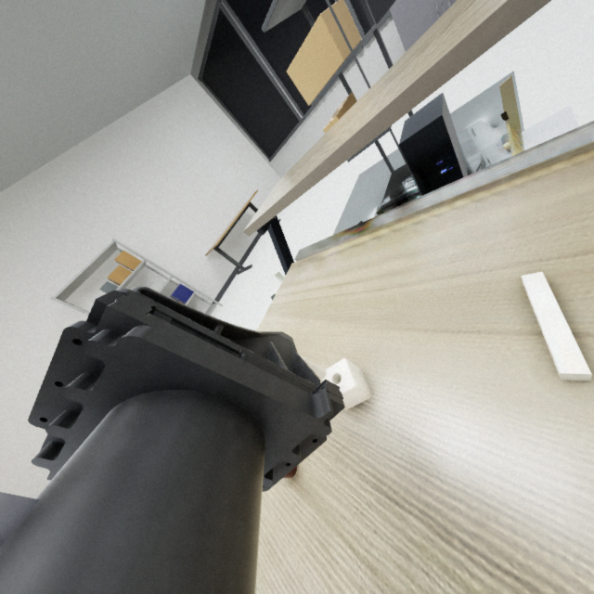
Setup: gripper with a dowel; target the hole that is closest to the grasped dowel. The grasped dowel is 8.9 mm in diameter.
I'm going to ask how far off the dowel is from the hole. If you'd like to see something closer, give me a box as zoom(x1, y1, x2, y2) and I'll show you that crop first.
zoom(290, 340, 390, 440)
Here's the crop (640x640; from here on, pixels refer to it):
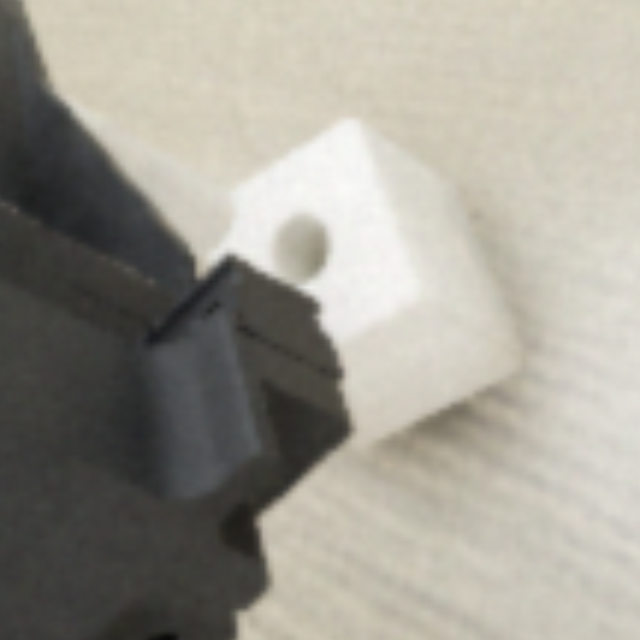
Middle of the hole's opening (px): [297, 247]
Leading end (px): [215, 222]
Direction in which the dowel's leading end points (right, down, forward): [0.80, 0.54, 0.26]
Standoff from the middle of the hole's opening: 13.5 mm
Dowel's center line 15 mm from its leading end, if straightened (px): [144, 181]
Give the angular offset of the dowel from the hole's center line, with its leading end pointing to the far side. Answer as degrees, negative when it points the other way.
-14
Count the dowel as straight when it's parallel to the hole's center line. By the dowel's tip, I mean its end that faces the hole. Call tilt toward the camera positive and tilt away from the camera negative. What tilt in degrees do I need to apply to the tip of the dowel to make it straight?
-14°
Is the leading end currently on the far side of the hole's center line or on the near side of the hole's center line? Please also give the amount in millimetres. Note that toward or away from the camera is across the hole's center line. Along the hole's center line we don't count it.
Far side, 3.0 mm
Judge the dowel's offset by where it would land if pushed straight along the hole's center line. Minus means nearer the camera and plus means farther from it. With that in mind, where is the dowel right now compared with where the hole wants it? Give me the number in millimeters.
+3.0 mm
